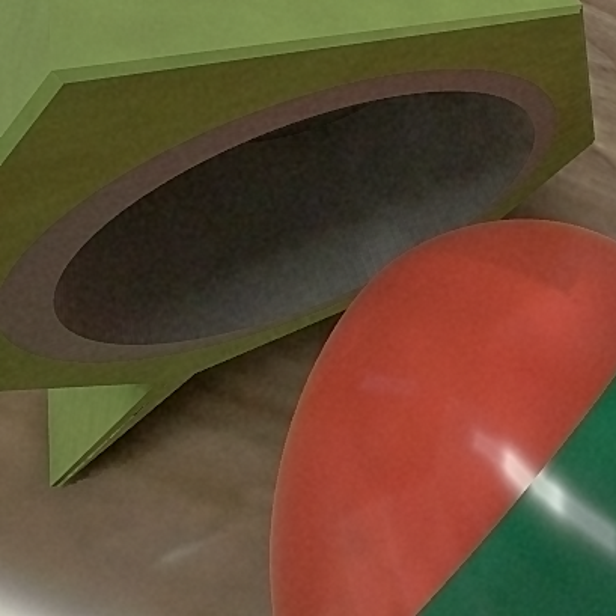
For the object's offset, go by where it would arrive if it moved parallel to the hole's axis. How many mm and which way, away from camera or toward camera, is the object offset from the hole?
3.7 mm away from the camera.
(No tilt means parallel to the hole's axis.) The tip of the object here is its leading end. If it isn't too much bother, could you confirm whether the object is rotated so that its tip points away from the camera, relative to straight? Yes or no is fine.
No
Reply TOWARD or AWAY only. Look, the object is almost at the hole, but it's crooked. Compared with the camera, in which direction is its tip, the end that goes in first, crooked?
TOWARD
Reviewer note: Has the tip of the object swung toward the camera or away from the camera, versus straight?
The tip has swung 3° toward the camera.
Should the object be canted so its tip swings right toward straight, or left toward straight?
Right
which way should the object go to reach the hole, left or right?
left
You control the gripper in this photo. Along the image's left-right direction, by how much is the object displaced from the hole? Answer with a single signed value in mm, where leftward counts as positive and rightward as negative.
-3.1 mm
